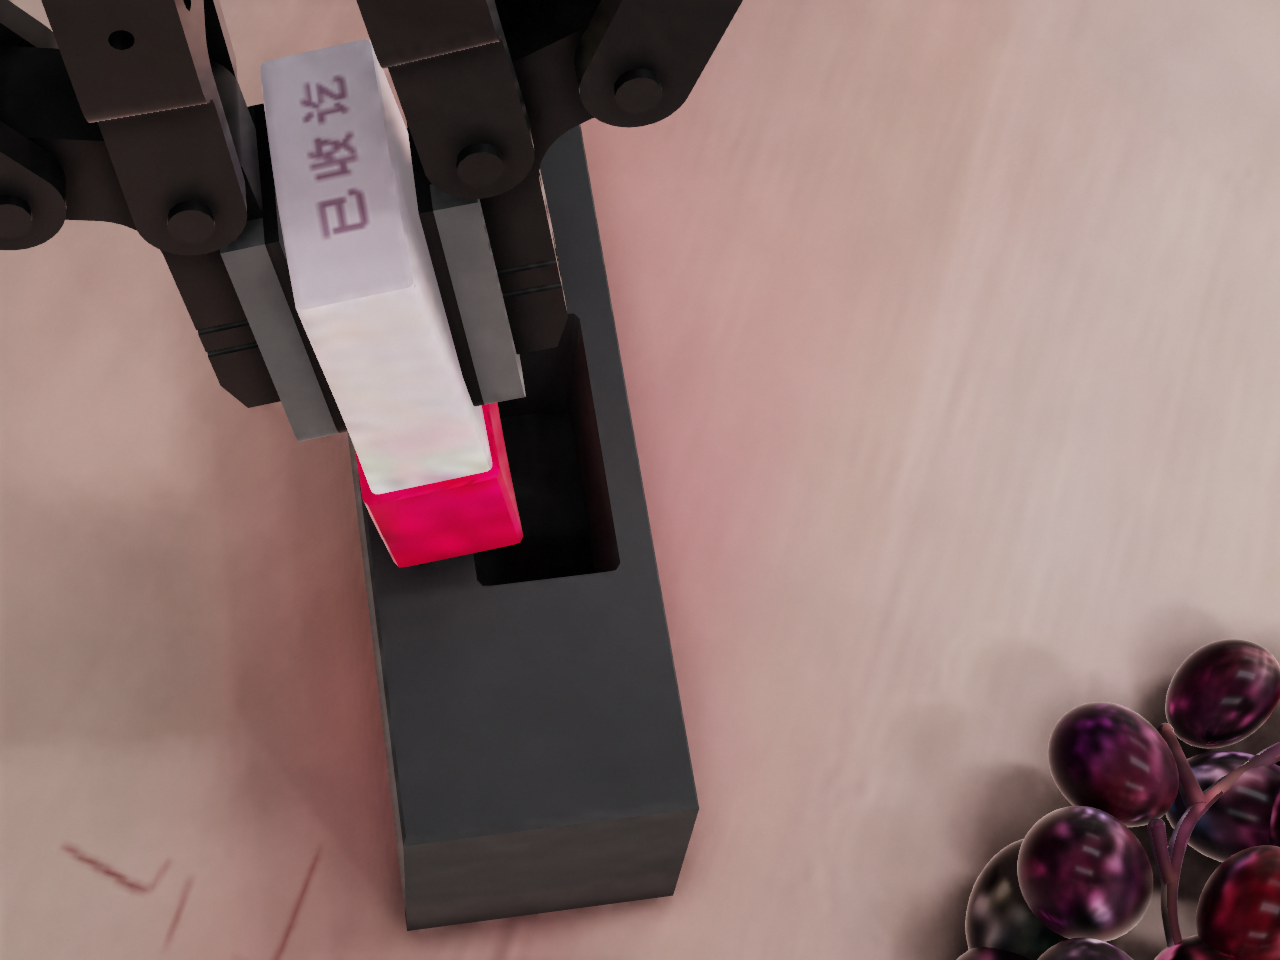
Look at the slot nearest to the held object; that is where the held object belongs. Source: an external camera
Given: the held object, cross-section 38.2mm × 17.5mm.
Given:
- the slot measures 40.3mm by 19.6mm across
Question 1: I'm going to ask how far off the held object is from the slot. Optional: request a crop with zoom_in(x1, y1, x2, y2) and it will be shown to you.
zoom_in(90, 70, 860, 840)
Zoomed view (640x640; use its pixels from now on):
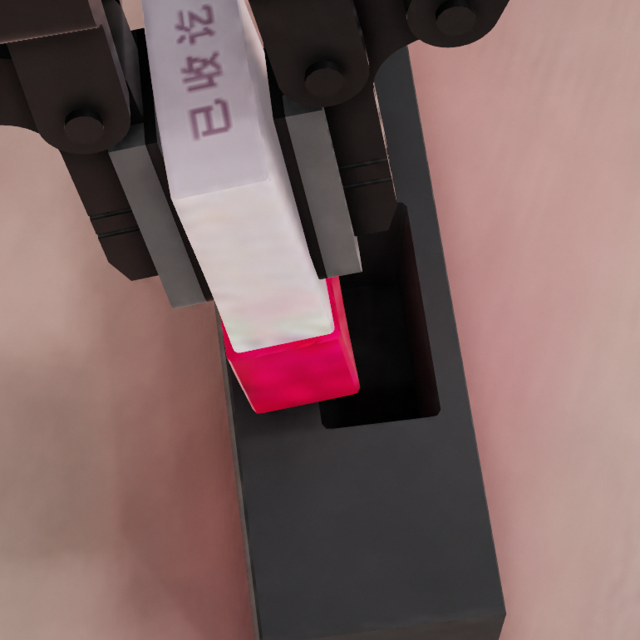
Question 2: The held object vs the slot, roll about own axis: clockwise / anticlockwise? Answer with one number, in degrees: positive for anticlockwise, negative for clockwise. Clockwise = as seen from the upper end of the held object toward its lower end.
1
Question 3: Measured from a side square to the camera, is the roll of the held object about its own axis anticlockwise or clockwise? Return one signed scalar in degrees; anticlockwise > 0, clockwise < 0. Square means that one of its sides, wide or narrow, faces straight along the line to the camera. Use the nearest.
-11
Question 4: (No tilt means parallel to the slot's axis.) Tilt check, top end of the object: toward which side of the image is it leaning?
Left
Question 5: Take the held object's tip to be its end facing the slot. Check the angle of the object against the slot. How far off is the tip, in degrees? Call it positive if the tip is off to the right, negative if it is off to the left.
+10°
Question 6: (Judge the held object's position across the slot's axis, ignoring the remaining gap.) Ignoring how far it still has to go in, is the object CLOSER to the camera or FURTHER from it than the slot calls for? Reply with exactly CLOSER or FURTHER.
CLOSER
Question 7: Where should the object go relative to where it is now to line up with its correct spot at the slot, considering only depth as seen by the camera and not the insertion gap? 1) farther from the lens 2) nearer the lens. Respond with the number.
1
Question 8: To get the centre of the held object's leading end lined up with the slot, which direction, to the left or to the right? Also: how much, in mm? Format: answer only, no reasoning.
right, 12 mm
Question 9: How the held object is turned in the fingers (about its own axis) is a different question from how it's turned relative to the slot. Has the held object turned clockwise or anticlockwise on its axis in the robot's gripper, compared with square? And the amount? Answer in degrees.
anticlockwise, 1°
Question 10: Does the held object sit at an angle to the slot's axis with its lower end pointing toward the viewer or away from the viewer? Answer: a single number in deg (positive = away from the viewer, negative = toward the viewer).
1
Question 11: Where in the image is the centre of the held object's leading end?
(289, 299)
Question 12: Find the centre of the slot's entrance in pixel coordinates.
(365, 312)
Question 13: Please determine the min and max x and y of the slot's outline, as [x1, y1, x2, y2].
[291, 201, 441, 429]
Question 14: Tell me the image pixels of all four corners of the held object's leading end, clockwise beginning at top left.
(221, 209), (324, 187), (361, 393), (253, 416)
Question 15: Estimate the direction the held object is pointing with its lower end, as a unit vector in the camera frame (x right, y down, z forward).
[0.10, 0.42, 0.90]
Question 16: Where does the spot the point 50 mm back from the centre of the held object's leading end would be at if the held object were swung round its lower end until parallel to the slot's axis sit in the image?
(289, 137)
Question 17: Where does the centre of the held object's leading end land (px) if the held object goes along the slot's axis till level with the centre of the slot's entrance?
(289, 323)
